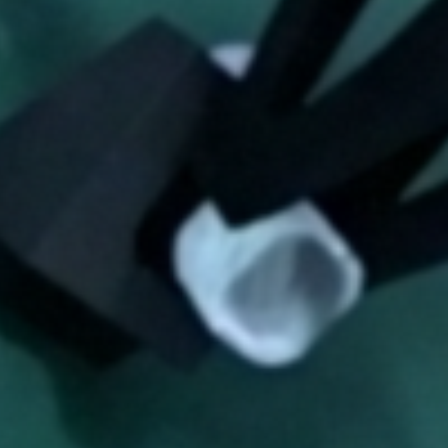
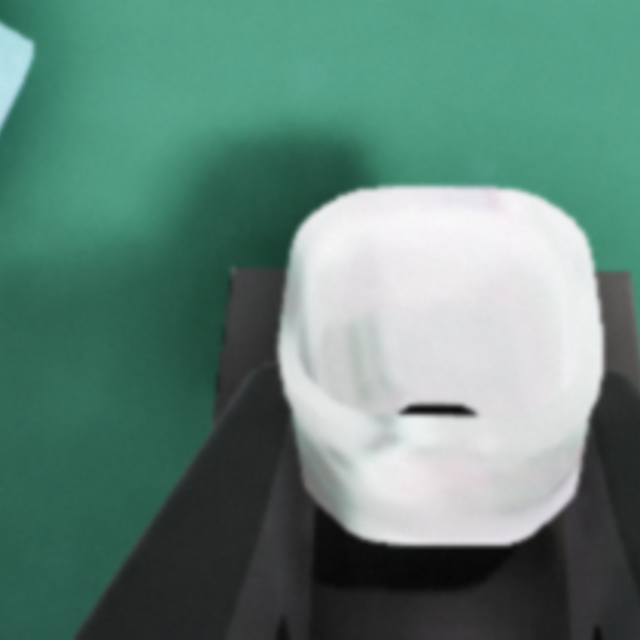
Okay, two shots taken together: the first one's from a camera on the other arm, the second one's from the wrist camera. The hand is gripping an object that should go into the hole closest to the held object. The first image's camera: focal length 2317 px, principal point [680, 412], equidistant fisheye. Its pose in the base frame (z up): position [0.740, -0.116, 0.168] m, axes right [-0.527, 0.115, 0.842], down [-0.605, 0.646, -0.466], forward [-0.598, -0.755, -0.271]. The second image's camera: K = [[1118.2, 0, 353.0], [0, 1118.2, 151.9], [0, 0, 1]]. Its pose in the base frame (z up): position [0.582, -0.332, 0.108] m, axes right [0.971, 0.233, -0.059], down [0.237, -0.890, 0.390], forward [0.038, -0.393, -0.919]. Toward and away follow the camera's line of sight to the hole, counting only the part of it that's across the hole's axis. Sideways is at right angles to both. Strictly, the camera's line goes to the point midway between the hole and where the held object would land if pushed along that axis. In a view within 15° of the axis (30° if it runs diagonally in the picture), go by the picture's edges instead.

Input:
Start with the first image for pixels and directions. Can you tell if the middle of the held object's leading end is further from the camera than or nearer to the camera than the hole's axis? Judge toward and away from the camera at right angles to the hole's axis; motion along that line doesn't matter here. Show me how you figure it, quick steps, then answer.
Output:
The first image: leading end at [238, 231], hole at [203, 227]
The second image: leading end at [438, 442], hole at [396, 463]
Let g be the gap along the axis, d the offset away from the first image's camera, and s the offset downward in the first image
s ≈ -2.7 mm
In the first image it looks 4.1 mm out along the axis: 0.63 g + 0.78 d + 0.01 s = 4.1
In the second image it looks 3.1 mm across the axis (right is positive): -1.0 d + 0.09 s = 3.1
Solving: g = 10.7 mm, d = -3.3 mm
Answer: Nearer
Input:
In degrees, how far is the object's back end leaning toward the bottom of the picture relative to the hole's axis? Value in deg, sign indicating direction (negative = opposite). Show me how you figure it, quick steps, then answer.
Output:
Leading end at [238, 231]
10 mm back along its center line: [266, 269]
If it were straight, that would be at [274, 259]
The difference has a component of 12.3 px toward the bottom of the picture
At about 7.3 px/mm, that's 12.3 / 7.3 = 1.7 mm
Its back end leans asin(1.7 / 10) = 10° that way, so its leading end points toward the top of the picture
Answer: 10
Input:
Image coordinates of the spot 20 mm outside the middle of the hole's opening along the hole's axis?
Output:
[273, 284]
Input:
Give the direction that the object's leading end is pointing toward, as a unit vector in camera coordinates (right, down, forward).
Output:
[-0.52, -0.58, 0.63]
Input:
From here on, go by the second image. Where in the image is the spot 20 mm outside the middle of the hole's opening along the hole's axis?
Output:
[389, 349]
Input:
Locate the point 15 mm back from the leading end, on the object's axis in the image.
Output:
[439, 312]
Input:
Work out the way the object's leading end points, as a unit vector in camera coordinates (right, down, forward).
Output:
[0.05, 0.73, 0.68]
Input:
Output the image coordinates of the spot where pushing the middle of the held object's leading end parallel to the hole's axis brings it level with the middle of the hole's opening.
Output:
[437, 497]
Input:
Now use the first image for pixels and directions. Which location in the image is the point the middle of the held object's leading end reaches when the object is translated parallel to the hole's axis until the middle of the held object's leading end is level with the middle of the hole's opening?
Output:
[201, 201]
